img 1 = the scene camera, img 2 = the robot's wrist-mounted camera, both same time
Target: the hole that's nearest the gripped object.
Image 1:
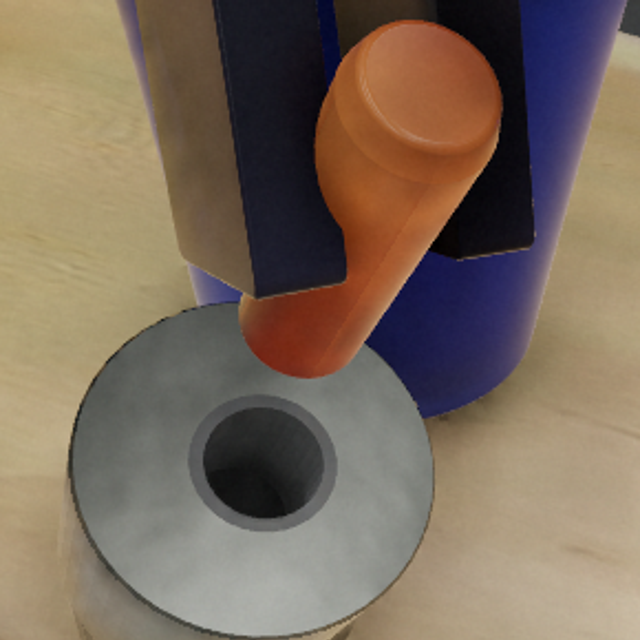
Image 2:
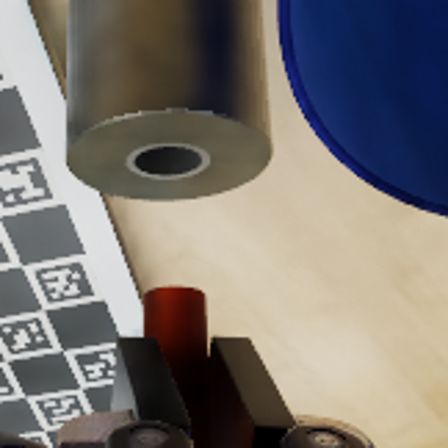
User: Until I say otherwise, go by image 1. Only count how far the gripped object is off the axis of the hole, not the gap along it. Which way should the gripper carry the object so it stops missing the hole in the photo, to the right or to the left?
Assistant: It should carry it to the right.
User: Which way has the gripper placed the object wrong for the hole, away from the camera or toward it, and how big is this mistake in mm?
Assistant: Away from the camera, 3 mm.
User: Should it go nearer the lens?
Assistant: Yes
